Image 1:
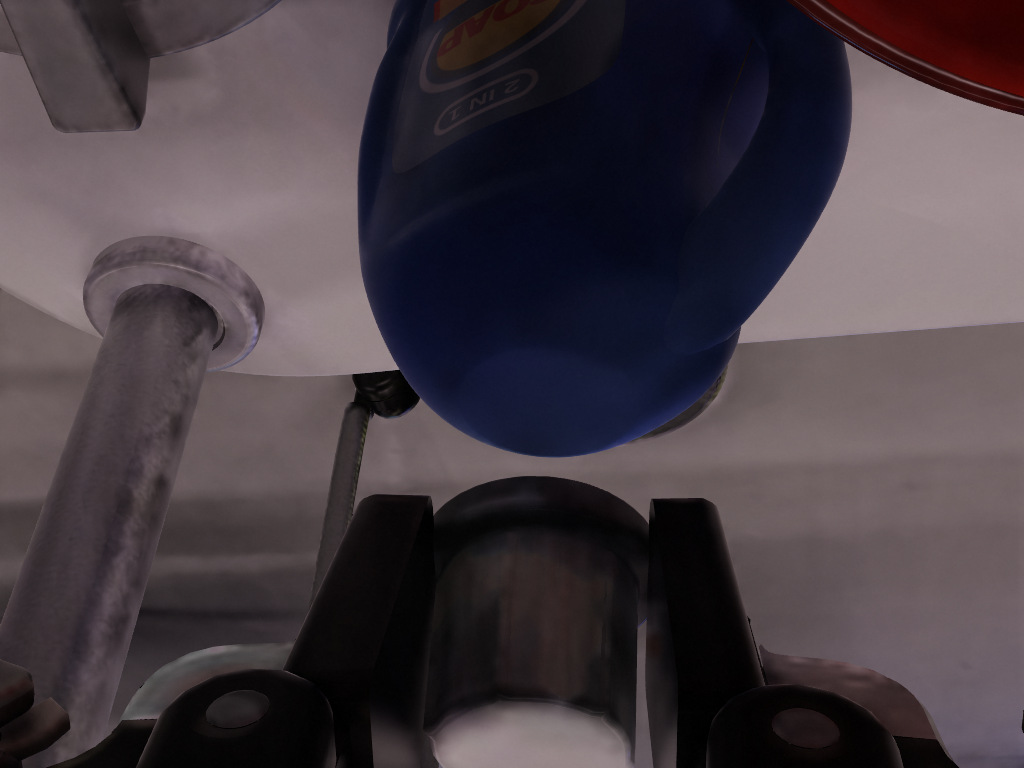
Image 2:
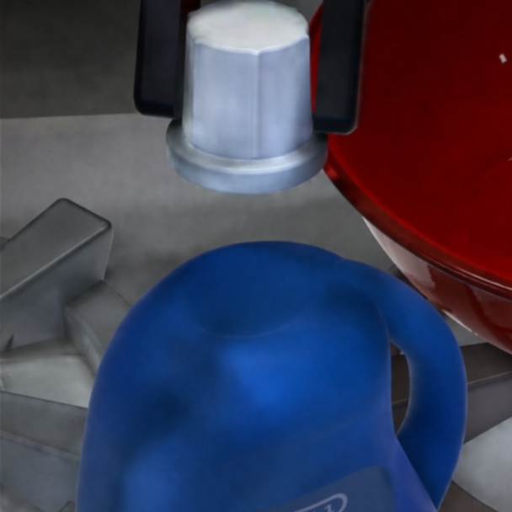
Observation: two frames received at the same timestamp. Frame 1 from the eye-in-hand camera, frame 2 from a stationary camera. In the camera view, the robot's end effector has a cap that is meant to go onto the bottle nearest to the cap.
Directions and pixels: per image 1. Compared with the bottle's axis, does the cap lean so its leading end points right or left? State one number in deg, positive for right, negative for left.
-1

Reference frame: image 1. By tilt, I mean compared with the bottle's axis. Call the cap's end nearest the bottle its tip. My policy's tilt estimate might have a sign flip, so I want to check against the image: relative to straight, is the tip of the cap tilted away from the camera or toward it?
The tip is tilted away from the camera.

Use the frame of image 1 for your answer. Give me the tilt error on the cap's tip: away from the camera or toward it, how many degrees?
Away from the camera, 9°

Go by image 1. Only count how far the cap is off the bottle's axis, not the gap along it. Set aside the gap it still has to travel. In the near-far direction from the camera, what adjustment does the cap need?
Move it farther from the camera.

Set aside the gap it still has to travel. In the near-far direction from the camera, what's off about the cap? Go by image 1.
It's too near the camera.
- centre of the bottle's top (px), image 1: (549, 404)
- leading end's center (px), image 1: (540, 554)
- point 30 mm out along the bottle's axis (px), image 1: (534, 620)
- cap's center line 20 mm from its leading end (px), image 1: (531, 717)
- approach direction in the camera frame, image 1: [0.08, -0.78, 0.62]
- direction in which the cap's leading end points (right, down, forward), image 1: [0.06, -0.68, 0.73]
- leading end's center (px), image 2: (247, 155)
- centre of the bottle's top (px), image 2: (246, 289)
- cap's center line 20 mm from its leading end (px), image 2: (247, 44)
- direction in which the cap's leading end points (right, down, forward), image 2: [-0.05, 0.84, 0.54]
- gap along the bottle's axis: 24.7 mm
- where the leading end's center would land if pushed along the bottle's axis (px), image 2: (253, 268)
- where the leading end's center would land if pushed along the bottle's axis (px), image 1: (552, 378)

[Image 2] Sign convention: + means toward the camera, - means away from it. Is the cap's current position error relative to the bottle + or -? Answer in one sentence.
The error is -.

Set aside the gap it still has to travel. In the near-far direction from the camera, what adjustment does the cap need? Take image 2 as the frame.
Move it nearer the camera.
